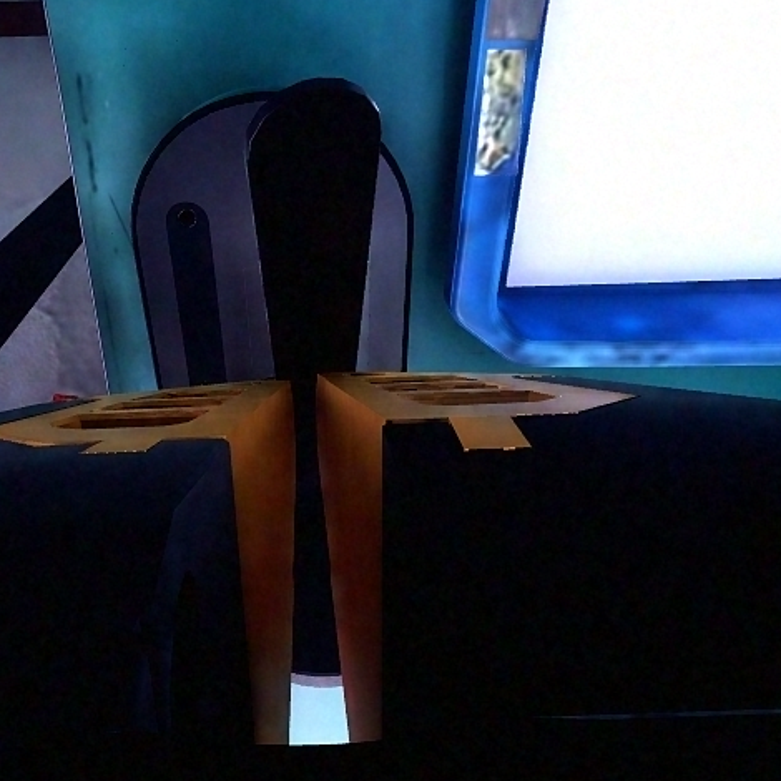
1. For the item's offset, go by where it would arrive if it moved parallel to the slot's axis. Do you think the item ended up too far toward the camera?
No
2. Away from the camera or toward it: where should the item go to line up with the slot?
Toward it
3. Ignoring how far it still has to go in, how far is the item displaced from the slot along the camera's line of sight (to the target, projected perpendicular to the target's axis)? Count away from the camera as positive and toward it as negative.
+4.9 mm
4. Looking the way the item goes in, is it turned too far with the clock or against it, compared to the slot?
Against it
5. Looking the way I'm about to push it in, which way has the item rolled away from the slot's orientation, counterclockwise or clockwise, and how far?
Counterclockwise, 14°.
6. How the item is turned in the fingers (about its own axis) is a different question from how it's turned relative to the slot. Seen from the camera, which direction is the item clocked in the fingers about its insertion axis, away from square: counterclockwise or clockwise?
counterclockwise
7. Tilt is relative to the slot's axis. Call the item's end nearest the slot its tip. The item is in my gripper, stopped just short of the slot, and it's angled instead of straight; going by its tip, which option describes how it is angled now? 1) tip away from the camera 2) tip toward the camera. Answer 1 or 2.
1
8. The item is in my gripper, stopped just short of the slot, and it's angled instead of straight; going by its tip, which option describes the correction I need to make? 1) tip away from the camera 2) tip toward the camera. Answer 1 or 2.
2
